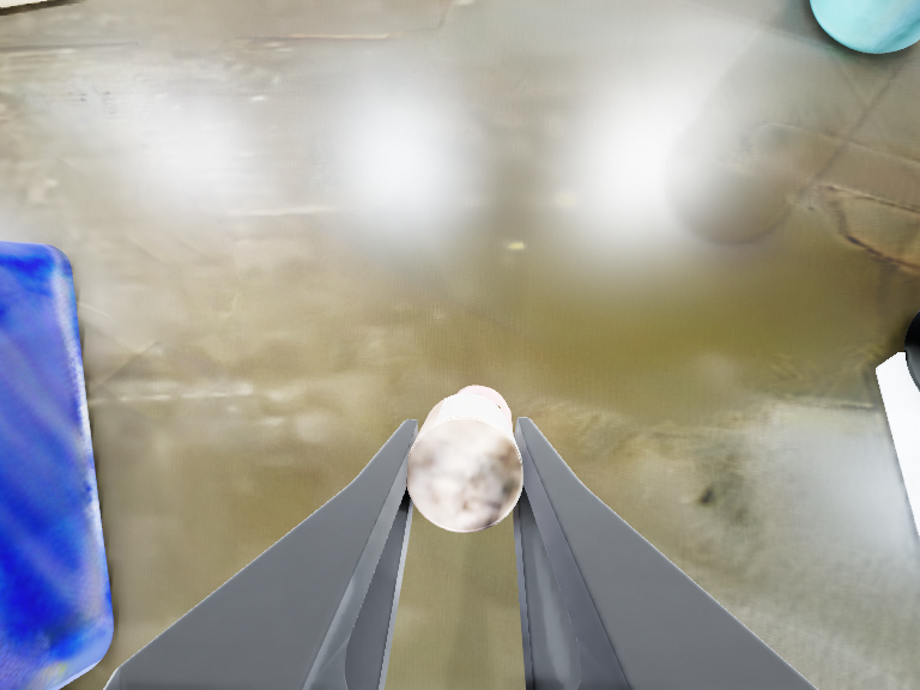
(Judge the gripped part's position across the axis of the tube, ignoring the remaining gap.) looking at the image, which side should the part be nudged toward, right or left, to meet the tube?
right
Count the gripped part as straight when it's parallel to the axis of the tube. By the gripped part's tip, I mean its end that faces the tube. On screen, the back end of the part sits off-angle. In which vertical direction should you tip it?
Up
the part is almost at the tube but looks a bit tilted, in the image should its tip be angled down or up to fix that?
its tip should be angled down.
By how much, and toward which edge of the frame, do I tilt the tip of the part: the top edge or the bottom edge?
7° toward the bottom edge
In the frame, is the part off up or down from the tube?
down
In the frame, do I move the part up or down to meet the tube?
up
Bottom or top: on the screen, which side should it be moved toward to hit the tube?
top
